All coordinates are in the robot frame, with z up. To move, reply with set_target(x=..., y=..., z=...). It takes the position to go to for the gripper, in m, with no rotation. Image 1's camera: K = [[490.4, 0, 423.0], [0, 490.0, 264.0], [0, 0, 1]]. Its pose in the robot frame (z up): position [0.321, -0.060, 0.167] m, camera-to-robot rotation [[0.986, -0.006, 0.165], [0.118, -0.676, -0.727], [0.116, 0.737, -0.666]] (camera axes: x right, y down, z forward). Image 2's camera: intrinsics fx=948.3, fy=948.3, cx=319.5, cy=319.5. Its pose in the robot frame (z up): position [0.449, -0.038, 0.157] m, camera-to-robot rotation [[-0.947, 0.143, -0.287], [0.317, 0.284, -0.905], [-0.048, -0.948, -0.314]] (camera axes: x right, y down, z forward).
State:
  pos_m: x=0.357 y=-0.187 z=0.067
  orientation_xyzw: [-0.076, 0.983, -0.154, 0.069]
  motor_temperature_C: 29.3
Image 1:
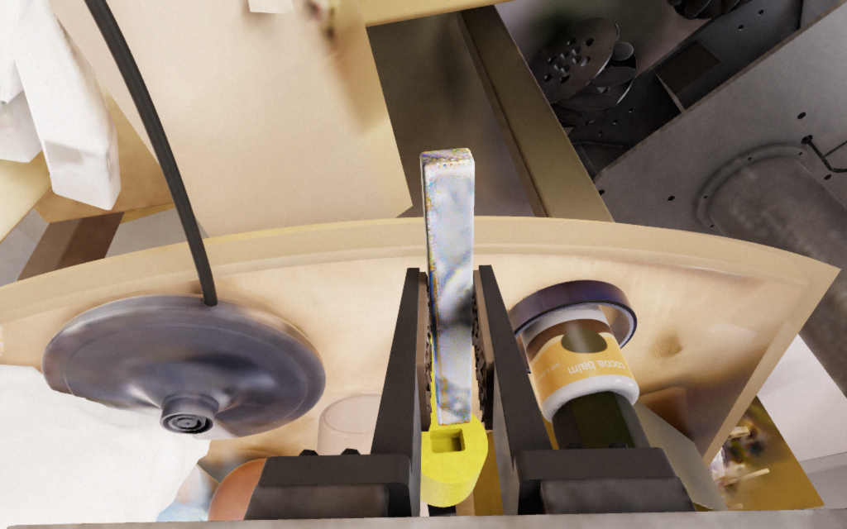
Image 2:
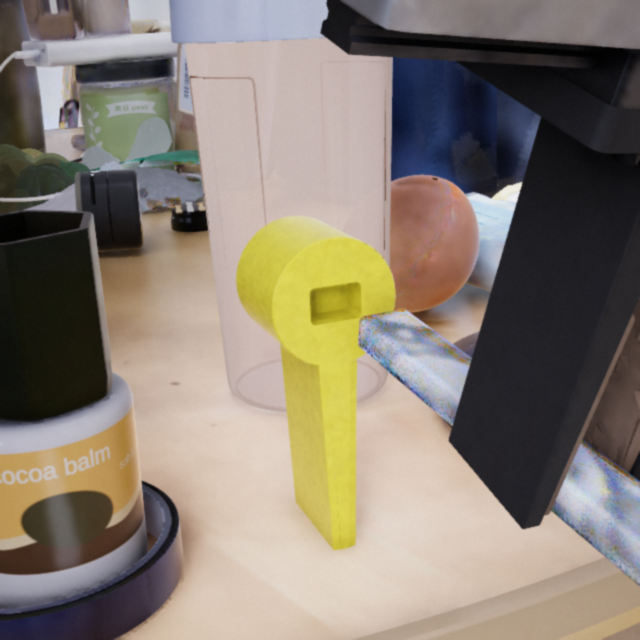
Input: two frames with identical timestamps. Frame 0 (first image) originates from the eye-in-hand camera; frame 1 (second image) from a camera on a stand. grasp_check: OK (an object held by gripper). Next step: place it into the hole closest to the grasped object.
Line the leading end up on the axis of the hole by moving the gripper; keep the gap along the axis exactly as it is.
set_target(x=0.358, y=-0.187, z=0.066)
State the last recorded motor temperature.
29.3 C
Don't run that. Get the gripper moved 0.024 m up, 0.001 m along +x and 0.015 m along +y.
set_target(x=0.358, y=-0.172, z=0.091)
